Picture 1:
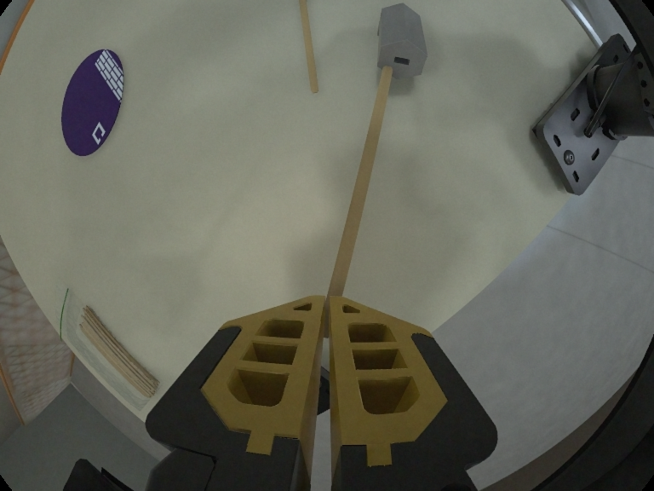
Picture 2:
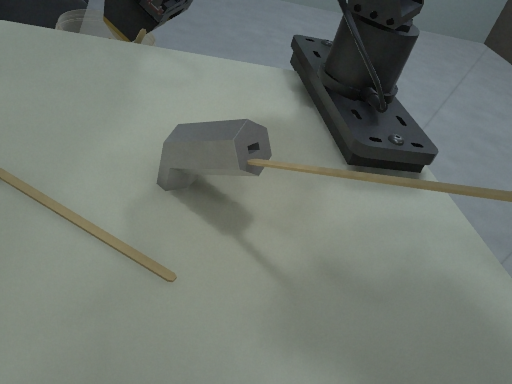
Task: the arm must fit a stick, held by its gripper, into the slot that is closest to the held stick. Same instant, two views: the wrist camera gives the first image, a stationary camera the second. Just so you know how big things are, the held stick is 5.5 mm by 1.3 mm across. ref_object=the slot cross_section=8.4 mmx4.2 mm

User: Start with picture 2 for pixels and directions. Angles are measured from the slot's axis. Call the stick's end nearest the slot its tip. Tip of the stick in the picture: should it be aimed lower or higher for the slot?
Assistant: lower

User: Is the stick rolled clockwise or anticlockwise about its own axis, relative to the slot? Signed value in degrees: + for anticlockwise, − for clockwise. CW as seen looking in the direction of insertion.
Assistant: 0.0

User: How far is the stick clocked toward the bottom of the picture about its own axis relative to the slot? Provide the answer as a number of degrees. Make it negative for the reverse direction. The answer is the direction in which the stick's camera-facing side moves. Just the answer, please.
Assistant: 0.0

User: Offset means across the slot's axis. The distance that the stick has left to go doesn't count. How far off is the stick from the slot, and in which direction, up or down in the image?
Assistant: 6.4 mm down

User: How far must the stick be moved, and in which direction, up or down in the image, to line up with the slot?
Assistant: 6.4 mm up

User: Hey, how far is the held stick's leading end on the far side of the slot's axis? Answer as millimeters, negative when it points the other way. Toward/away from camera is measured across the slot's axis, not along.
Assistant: -5.3

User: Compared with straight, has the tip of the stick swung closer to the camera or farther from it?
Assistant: farther

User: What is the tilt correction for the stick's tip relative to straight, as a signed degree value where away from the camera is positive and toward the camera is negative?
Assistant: -4.9°
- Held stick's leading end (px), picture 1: [388, 67]
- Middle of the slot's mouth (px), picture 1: [401, 60]
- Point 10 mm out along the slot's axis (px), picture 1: [402, 71]
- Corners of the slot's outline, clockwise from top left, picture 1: [395, 56], [410, 59], [408, 65], [393, 62]
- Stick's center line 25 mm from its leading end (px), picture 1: [381, 96]
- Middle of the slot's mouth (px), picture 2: [253, 148]
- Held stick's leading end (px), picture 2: [249, 161]
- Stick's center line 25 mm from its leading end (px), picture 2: [287, 166]
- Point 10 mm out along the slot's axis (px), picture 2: [269, 147]
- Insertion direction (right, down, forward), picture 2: [-0.74, -0.05, 0.67]
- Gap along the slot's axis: 2.1 mm
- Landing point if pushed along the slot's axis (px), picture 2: [246, 161]
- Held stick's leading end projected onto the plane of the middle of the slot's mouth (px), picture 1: [388, 65]
